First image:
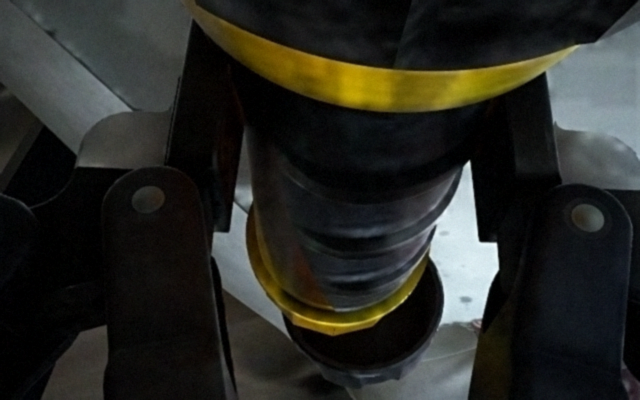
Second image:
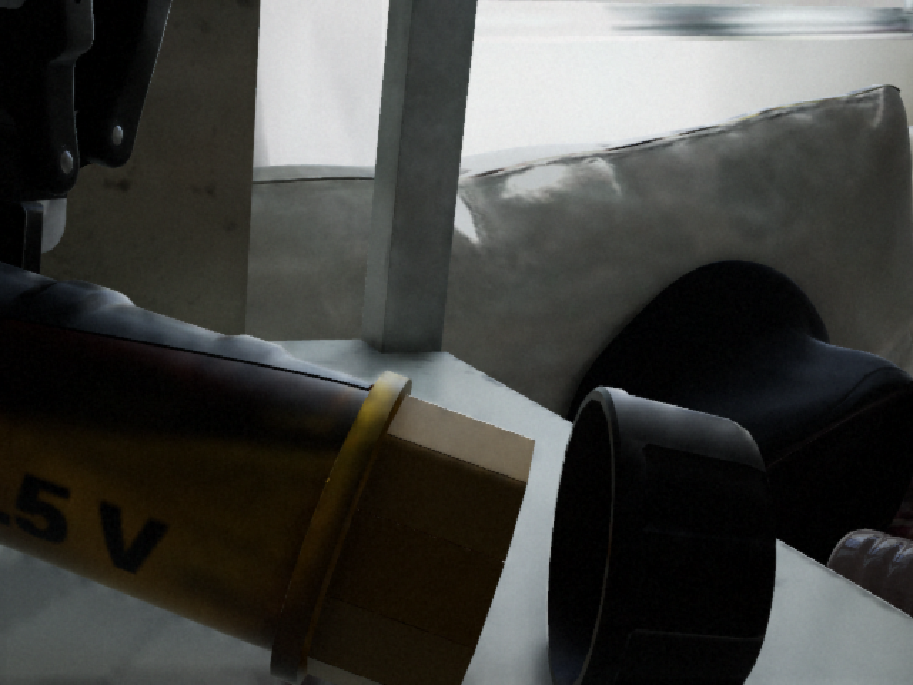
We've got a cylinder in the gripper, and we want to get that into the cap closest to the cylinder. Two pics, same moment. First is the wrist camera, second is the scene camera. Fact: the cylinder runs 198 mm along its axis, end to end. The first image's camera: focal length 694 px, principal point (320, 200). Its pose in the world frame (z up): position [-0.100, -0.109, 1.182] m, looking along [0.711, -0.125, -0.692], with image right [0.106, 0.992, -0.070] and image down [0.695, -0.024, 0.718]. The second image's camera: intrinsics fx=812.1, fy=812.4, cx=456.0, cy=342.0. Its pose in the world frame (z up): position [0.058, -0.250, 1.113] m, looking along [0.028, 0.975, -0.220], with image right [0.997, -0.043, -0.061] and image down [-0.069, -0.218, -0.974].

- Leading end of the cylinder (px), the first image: (334, 260)
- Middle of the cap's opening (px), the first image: (361, 293)
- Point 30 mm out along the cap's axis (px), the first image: (359, 248)
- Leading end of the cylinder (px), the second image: (487, 571)
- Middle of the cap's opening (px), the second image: (575, 538)
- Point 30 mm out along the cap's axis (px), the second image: (400, 513)
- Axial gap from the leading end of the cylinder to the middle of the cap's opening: 15 mm
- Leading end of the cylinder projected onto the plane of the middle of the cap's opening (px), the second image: (578, 584)
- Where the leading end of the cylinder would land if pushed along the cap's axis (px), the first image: (336, 281)

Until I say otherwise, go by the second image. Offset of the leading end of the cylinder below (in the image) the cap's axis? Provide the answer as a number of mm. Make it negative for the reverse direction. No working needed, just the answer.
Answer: 7

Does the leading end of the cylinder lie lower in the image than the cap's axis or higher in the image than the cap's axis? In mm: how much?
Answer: 7 mm lower

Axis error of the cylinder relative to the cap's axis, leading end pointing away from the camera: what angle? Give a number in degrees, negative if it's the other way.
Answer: -1

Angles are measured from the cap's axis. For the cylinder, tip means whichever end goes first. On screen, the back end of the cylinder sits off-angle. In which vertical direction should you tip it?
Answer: Down

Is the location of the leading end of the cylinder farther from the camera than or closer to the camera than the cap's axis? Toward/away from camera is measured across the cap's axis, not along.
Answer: Closer

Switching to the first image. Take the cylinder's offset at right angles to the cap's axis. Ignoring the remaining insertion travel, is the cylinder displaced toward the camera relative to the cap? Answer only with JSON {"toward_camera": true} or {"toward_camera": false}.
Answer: {"toward_camera": false}

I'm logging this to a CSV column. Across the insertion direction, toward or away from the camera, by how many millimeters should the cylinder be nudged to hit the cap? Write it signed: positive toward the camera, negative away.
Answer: 5
